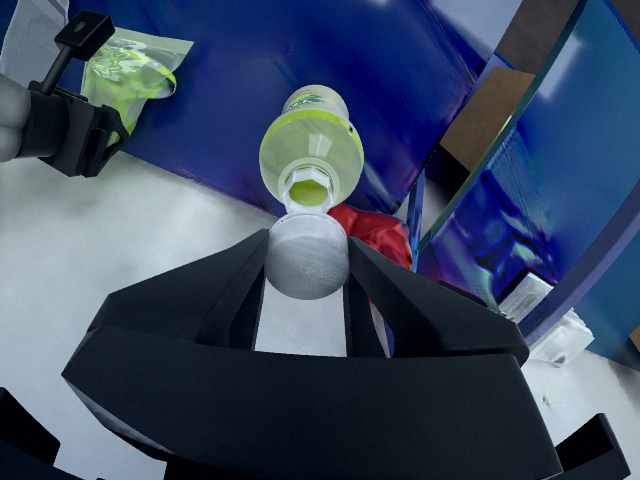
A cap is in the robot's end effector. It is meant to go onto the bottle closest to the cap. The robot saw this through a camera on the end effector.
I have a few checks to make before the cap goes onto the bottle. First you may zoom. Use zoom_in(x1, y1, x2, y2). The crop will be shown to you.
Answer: zoom_in(220, 170, 370, 320)
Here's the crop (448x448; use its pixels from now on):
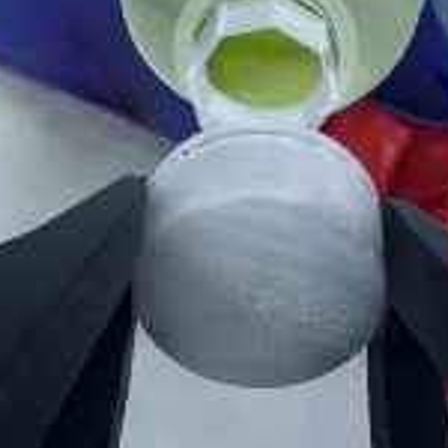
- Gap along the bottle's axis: 34 mm
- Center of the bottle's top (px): [263, 89]
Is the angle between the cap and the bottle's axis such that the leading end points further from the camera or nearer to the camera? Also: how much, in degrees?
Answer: Nearer, 1°
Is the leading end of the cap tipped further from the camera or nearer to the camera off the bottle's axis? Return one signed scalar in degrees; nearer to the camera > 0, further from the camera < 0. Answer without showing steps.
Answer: +1
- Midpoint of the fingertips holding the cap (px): [261, 230]
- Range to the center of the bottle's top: 15.4 cm
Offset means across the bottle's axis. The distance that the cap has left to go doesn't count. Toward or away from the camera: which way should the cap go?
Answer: Toward the camera
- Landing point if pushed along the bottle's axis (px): [266, 101]
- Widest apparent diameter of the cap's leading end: 236 px
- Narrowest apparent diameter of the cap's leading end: 193 px
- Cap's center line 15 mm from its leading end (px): [258, 296]
